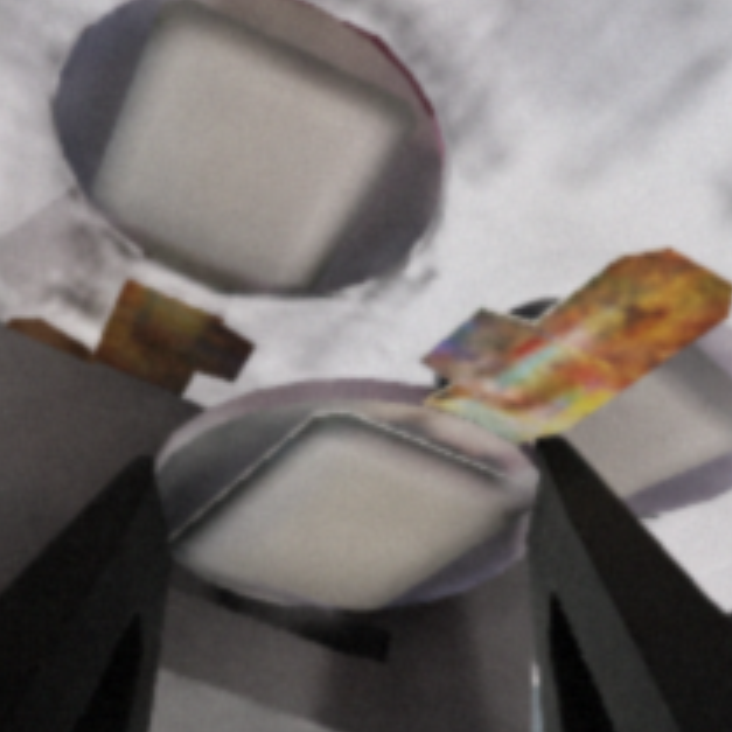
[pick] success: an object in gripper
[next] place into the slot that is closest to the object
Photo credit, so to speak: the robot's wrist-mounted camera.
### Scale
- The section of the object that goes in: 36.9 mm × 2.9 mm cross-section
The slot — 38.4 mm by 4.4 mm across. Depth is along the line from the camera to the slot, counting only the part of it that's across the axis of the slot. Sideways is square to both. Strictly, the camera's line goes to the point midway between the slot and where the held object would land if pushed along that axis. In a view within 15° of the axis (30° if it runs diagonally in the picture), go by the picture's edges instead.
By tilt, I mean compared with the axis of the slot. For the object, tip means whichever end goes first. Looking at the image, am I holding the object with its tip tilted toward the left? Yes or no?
Yes

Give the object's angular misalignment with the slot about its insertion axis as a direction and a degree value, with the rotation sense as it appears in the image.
anticlockwise 9 deg
